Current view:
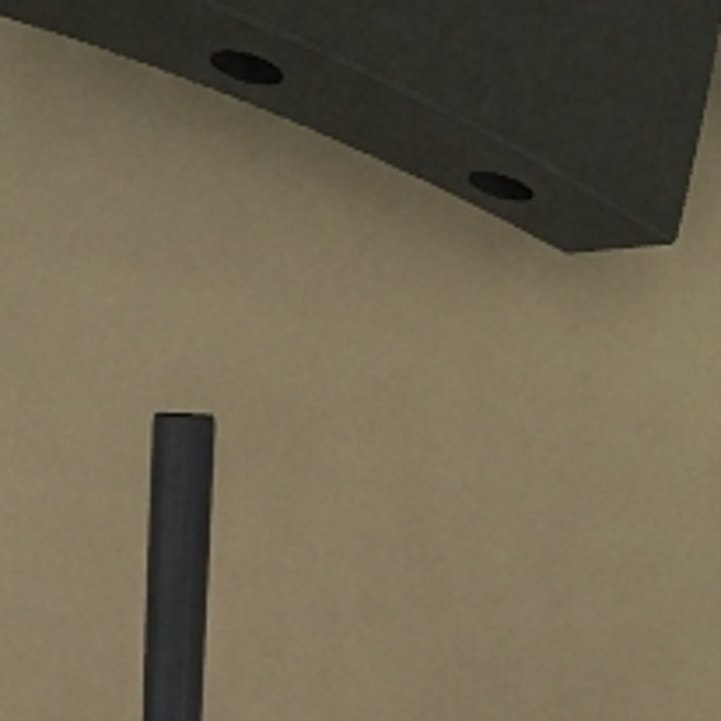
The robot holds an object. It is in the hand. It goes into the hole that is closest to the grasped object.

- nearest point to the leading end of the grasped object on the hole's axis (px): (141, 401)
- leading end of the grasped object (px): (184, 413)
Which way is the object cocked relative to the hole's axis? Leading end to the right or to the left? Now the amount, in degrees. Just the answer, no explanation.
left, 14°
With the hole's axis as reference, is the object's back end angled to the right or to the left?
right
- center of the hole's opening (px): (246, 68)
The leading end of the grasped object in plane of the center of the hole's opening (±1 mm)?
no
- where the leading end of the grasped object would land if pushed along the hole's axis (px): (287, 80)
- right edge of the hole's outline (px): (283, 79)
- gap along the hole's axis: 32.6 mm
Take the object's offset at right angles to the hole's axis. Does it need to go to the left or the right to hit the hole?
left
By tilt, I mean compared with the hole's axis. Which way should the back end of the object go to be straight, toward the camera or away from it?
Toward the camera, by 4°.
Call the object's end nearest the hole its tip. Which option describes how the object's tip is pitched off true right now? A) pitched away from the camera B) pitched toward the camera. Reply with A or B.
B
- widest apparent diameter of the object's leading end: 64 px
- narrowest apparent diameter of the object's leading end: 2 px
